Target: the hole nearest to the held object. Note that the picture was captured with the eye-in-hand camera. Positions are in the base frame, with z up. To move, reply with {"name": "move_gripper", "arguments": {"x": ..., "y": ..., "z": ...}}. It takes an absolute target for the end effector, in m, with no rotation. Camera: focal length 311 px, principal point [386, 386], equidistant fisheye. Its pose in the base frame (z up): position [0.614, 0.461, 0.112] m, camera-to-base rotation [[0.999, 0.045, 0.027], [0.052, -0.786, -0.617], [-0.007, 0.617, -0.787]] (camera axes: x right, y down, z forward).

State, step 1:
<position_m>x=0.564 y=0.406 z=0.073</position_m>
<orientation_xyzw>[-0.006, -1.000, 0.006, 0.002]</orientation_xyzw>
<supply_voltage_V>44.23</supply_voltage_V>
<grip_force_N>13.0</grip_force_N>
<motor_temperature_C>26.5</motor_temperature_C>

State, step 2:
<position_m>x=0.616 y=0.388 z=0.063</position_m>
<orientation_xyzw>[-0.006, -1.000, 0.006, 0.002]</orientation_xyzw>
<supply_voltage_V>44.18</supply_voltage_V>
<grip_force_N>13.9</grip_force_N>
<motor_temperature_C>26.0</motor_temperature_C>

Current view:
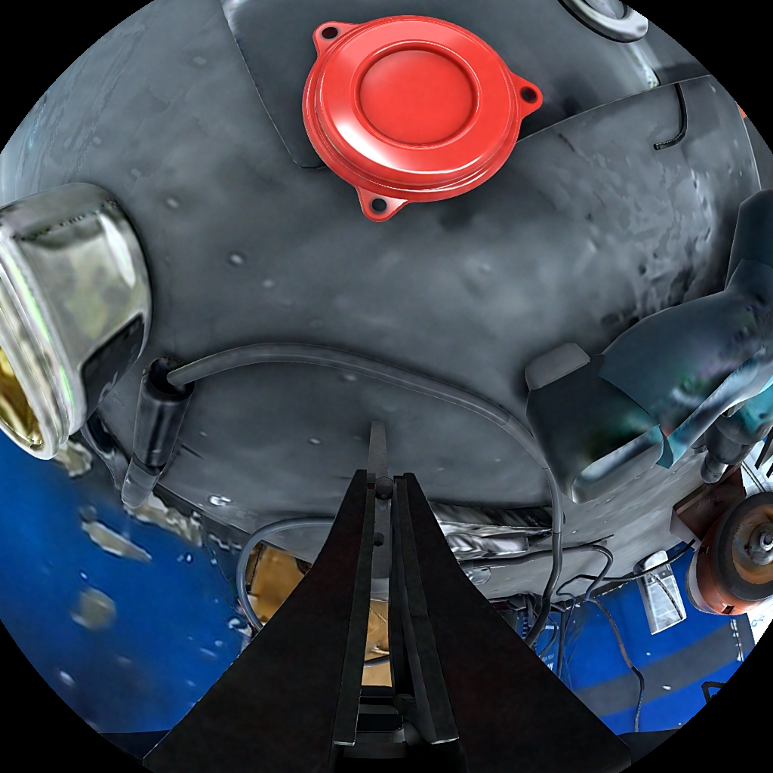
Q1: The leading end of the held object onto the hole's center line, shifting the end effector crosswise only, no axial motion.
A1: {"name": "move_gripper", "arguments": {"x": 0.615, "y": 0.388, "z": 0.063}}
